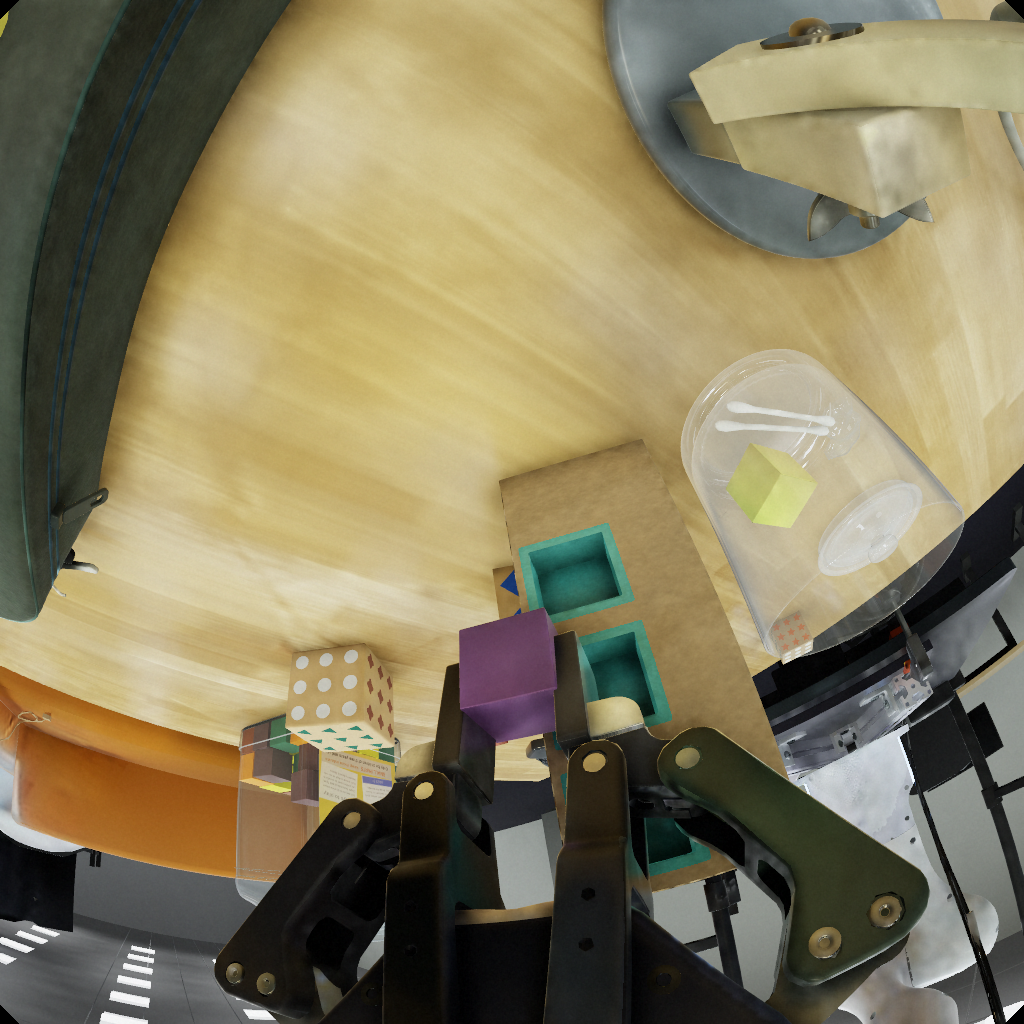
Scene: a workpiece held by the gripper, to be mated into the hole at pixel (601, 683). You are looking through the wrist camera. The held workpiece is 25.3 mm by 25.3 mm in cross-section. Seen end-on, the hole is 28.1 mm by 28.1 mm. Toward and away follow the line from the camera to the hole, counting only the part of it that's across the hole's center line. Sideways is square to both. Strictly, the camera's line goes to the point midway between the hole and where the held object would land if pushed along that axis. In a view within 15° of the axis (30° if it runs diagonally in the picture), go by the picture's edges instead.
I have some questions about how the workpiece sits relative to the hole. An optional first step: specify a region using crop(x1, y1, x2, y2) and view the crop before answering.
crop(290, 560, 640, 910)
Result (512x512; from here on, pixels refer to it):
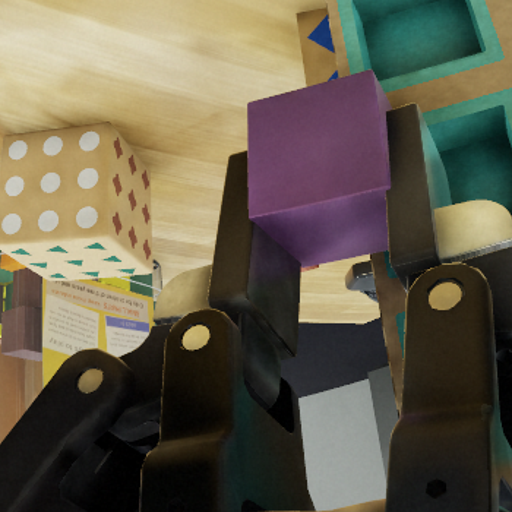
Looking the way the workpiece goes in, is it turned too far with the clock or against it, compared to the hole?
With it
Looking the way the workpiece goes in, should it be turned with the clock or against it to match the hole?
Against it
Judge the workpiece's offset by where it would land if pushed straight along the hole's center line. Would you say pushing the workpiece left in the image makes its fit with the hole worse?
Yes
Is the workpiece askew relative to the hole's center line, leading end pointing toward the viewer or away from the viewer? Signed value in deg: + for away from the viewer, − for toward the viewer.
-7
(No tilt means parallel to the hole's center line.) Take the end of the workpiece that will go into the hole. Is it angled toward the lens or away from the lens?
Toward the lens
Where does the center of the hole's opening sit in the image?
[455, 180]
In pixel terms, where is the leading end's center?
[355, 201]
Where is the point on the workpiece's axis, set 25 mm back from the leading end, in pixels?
[313, 143]
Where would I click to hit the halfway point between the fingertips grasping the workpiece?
[340, 167]
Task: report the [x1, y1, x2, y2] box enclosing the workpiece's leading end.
[294, 134, 425, 268]
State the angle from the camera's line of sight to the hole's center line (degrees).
21°
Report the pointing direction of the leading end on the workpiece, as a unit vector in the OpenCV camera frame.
[0.34, 0.70, 0.63]
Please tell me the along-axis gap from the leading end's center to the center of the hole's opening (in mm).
3.4 mm
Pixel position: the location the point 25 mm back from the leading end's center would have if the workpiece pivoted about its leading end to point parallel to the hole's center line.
[323, 154]
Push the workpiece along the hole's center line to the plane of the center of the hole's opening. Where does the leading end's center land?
[359, 206]
